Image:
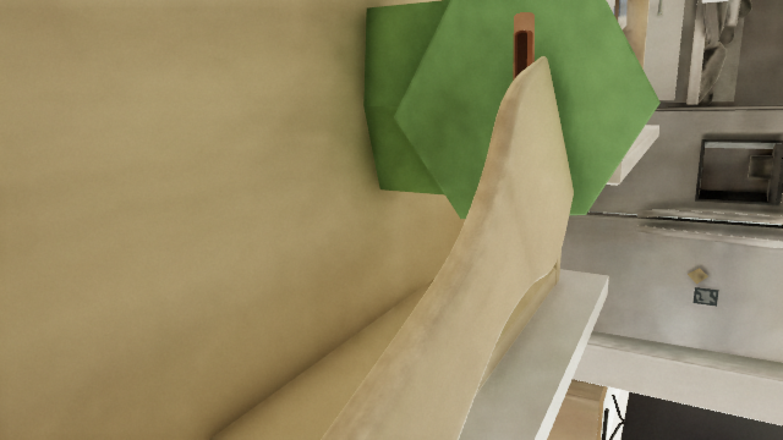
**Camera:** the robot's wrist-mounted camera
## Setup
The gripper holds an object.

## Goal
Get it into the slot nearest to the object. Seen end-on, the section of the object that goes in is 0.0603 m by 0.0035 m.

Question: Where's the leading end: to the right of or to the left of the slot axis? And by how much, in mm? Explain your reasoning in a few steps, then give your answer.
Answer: Leading end at [558, 126], slot at [523, 110]
Gap along the axis ≈ 4.4 mm
Pushed straight in, it lands at [556, 125]
Its miss has a component of 34.0 px right
Scale that way ≈ 2.43 px/mm
Offset = 34.0 / 2.43 = 14.0 mm
So: Right, 14.0 mm

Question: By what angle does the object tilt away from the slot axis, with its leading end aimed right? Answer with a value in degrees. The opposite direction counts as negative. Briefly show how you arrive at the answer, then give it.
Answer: Leading end at [558, 126]
50 mm back along its center line: [537, 166]
If it were straight, that would be at [586, 151]
The difference has a component of 45.7 px left
At about 3.09 px/mm, that's 45.7 / 3.09 = 14.8 mm
Its rear end leans asin(14.8 / 50) = 17° that way, so its leading end points right
So: 17

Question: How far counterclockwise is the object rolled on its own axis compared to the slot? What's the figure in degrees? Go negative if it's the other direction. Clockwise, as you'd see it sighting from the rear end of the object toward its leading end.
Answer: 12

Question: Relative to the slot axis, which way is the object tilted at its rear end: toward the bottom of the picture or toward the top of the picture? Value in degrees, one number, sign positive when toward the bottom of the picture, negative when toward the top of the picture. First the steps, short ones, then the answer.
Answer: Leading end at [558, 126]
50 mm back along its center line: [537, 166]
If it were straight, that would be at [586, 151]
The difference has a component of 17.6 px toward the bottom of the picture
At about 2.97 px/mm, that's 17.6 / 2.97 = 5.9 mm
Its rear end leans asin(5.9 / 50) = 7° that way, so its leading end points toward the top of the picture
So: 7

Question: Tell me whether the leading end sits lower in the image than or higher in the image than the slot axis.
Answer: Lower

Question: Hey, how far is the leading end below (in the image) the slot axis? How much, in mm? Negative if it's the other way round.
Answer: 6.0

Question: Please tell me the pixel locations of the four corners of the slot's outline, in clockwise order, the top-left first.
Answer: [515, 30], [532, 29], [531, 183], [514, 184]

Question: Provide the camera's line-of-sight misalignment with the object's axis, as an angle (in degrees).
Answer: 17 deg

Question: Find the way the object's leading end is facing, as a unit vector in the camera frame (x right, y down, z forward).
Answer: [0.39, -0.41, 0.82]

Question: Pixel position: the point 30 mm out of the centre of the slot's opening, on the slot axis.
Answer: [533, 121]

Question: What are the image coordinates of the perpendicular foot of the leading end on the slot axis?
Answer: [524, 111]

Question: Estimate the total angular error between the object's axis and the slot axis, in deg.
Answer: 19 deg
